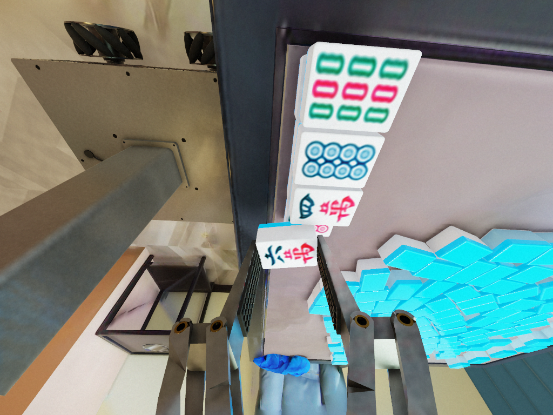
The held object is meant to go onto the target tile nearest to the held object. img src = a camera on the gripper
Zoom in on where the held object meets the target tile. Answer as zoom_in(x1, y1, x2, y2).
zoom_in(200, 170, 360, 330)
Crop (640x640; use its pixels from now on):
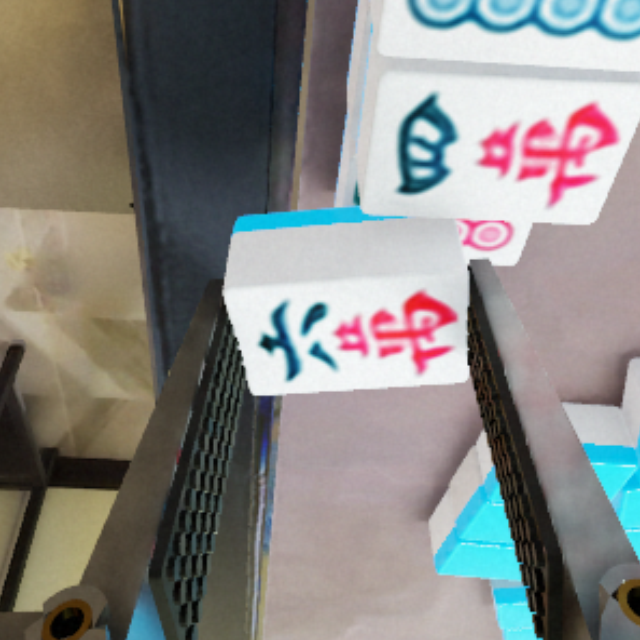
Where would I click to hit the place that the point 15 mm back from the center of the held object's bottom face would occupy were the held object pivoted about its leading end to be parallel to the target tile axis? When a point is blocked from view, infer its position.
(350, 307)
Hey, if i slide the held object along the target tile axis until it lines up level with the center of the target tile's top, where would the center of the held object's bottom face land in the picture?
(345, 218)
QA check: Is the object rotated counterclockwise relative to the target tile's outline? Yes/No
Yes
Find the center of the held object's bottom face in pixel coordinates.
(348, 258)
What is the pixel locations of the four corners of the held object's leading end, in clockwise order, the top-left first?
(235, 213), (448, 194), (450, 300), (260, 314)
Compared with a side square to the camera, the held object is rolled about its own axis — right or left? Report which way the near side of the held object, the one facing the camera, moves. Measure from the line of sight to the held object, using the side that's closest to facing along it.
Left
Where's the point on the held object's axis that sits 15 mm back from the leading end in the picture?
(349, 304)
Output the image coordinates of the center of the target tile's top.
(439, 215)
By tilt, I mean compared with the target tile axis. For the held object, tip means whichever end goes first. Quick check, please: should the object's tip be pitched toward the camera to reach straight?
Yes
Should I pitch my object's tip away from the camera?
No.
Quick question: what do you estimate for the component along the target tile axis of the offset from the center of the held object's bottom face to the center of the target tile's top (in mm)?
14.4
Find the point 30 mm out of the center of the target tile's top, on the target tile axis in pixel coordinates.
(457, 306)
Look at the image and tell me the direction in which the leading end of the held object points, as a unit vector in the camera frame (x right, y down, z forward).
[0.02, -0.57, 0.82]
